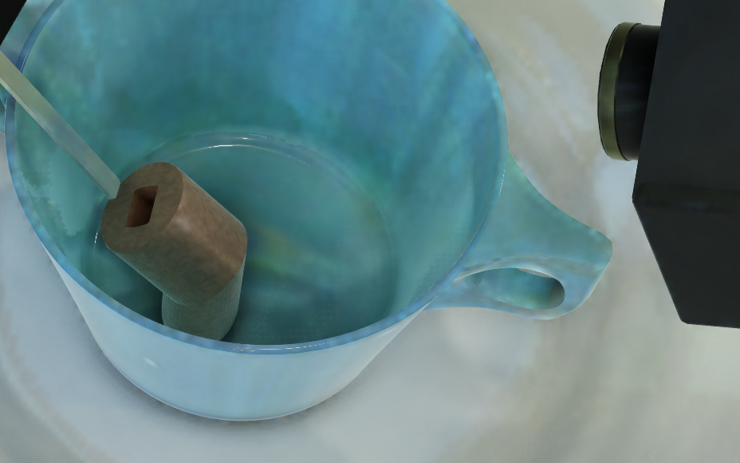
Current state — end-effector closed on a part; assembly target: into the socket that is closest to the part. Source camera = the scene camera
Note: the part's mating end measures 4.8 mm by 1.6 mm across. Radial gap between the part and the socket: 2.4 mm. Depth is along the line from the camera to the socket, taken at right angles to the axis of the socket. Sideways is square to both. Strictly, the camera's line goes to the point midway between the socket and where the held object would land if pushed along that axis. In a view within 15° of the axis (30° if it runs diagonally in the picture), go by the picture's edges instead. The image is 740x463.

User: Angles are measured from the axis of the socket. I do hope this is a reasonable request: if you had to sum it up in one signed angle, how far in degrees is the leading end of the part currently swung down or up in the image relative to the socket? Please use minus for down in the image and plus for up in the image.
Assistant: -5°
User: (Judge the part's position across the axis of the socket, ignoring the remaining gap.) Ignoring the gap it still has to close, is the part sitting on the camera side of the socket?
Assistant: No
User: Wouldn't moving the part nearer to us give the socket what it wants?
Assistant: Yes
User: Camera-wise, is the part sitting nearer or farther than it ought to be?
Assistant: farther
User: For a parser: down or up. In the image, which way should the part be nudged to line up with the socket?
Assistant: up
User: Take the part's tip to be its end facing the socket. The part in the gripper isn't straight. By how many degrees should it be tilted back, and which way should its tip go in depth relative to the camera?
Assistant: 8°, tip toward the camera
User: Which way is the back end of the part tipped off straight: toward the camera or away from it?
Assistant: The back end is tipped toward the camera.
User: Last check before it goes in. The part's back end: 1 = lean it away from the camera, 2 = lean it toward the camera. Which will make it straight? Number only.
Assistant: 1
